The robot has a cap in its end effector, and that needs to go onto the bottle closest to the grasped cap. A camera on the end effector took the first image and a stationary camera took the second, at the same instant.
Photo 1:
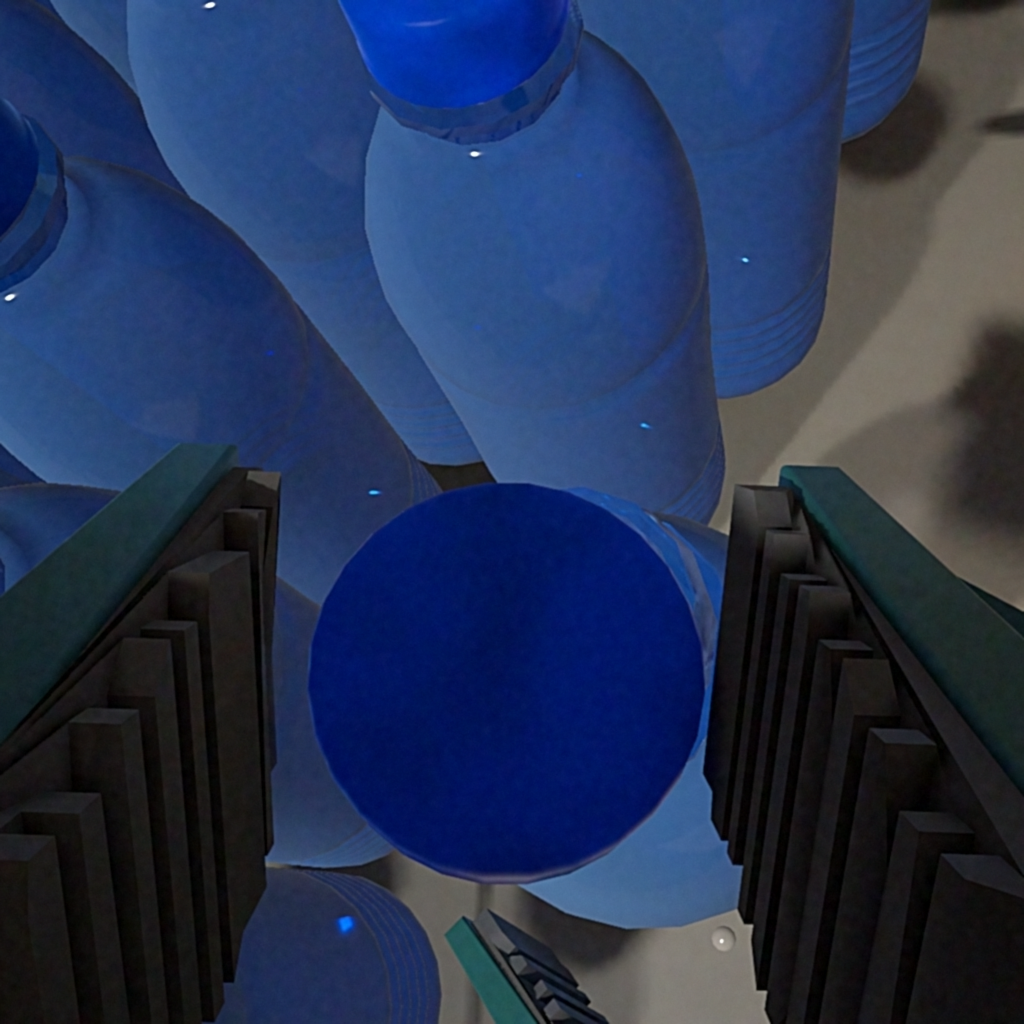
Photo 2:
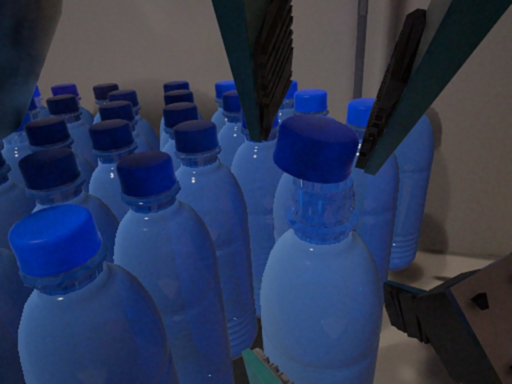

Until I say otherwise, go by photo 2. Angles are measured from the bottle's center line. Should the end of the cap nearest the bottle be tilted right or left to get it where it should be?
right
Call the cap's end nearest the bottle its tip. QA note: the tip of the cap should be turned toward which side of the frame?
Right
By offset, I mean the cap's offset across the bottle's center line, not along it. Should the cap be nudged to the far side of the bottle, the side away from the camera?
Yes
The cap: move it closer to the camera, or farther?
Farther
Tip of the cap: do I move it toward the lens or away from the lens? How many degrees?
Toward the lens, 2°
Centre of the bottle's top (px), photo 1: [563, 608]
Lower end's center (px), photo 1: [505, 695]
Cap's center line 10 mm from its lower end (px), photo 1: [506, 673]
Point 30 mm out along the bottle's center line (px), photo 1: [490, 500]
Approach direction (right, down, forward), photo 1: [0.21, 0.33, 0.92]
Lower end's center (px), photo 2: [311, 163]
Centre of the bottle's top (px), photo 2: [322, 179]
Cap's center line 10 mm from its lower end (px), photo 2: [317, 138]
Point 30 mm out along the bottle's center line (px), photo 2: [324, 105]
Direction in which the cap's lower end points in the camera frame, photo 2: [-0.15, 0.84, 0.52]
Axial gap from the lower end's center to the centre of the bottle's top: 11.3 mm
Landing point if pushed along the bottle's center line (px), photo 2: [311, 190]
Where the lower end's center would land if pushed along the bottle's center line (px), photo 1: [531, 717]
